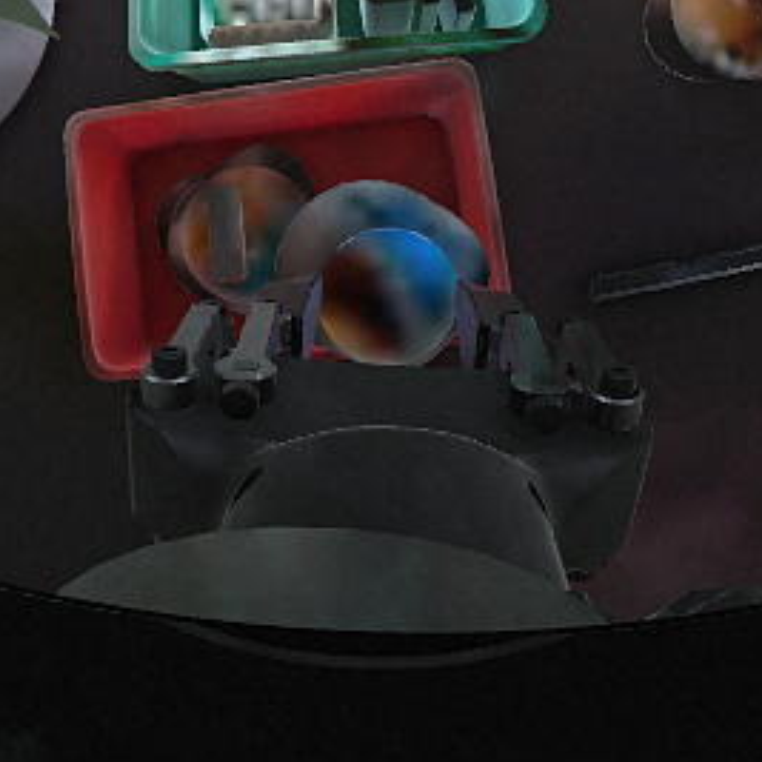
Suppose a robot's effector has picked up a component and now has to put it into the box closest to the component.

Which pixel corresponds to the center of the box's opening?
(277, 222)
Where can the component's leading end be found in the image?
(382, 275)
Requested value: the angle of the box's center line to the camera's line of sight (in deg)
8 degrees
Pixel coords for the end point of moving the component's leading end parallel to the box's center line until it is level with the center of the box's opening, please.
(381, 275)
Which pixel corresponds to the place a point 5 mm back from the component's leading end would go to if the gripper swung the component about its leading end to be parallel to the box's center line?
(382, 275)
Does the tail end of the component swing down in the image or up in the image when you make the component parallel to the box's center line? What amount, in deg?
up, 8 degrees
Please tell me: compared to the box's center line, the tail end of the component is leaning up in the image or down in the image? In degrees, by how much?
down, 8 degrees
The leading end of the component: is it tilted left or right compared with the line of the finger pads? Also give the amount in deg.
Hard to tell from this view: probably between 4 degrees left and 38 degrees right. I'd look again from closer, or from another side.
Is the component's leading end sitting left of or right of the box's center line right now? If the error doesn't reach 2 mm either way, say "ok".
right
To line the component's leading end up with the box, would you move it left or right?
left
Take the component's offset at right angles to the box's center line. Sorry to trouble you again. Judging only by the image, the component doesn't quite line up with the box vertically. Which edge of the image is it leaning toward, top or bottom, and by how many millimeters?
Bottom, 17.8 mm
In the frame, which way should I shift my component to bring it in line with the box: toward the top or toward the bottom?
top
